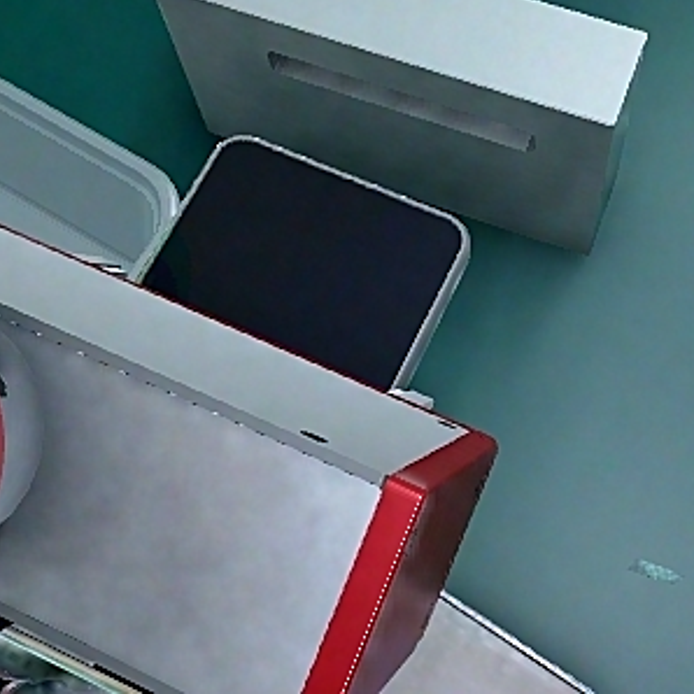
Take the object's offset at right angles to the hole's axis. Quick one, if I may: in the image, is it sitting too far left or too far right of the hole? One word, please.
left

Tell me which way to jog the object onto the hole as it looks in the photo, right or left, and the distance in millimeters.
Right, 3.6 millimeters

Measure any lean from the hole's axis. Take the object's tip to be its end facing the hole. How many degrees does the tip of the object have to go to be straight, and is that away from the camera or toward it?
5.9°, toward the camera

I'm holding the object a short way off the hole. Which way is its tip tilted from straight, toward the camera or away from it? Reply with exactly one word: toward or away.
away

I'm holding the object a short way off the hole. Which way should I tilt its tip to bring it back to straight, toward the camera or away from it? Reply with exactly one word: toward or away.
toward

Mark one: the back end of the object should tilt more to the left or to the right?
right

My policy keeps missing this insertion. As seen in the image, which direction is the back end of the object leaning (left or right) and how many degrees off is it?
Left, 5.4 degrees
